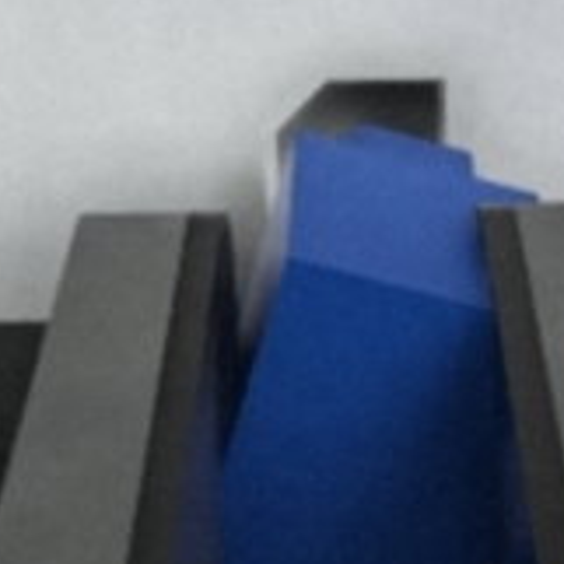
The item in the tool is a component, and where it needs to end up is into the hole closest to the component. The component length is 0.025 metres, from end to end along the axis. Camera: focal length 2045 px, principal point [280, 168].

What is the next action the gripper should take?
It's lined up and straight, so slide it straight in.
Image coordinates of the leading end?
[356, 269]
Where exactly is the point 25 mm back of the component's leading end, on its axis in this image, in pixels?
[358, 501]
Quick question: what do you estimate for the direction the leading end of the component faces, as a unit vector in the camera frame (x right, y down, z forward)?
[0.03, -0.36, 0.93]
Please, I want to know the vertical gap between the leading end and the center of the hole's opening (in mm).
4.8 mm
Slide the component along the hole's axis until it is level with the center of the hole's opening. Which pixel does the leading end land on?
[357, 234]
